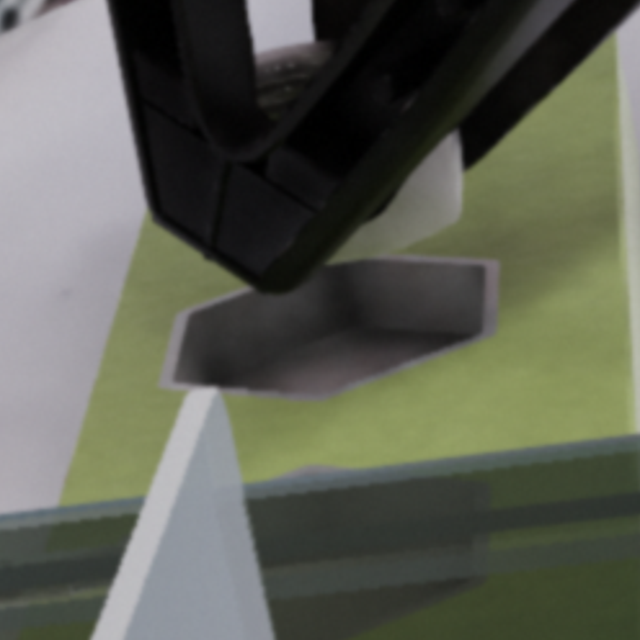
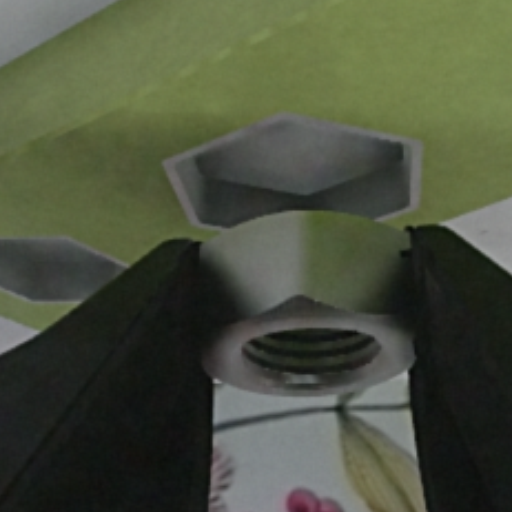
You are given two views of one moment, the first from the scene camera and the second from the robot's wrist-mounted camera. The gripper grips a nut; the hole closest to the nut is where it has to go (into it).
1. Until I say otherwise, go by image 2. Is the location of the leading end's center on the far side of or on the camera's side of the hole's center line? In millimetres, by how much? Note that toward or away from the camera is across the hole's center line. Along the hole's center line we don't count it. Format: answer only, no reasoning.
3.0 mm to the camera's side
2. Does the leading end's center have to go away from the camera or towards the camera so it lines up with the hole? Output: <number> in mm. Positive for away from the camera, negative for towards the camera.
3.0
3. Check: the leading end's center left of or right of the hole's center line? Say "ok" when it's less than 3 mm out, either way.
ok
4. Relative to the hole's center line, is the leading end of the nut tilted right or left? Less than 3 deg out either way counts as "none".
none
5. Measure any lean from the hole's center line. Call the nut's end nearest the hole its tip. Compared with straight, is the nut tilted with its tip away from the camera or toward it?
It's tilted with its tip away from the camera.
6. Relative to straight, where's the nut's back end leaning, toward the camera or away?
It's leaning toward the camera.
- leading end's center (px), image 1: [329, 211]
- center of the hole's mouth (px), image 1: [330, 323]
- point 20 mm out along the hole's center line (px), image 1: [285, 120]
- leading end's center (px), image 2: [305, 263]
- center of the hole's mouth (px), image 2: [298, 188]
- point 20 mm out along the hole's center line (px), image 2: [307, 343]
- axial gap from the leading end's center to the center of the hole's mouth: 11.4 mm
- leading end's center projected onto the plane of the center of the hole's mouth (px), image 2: [300, 176]
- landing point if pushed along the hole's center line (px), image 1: [355, 327]
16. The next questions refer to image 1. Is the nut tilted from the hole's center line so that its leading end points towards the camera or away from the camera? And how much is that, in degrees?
4 deg away
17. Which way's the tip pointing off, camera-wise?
Away from the camera.
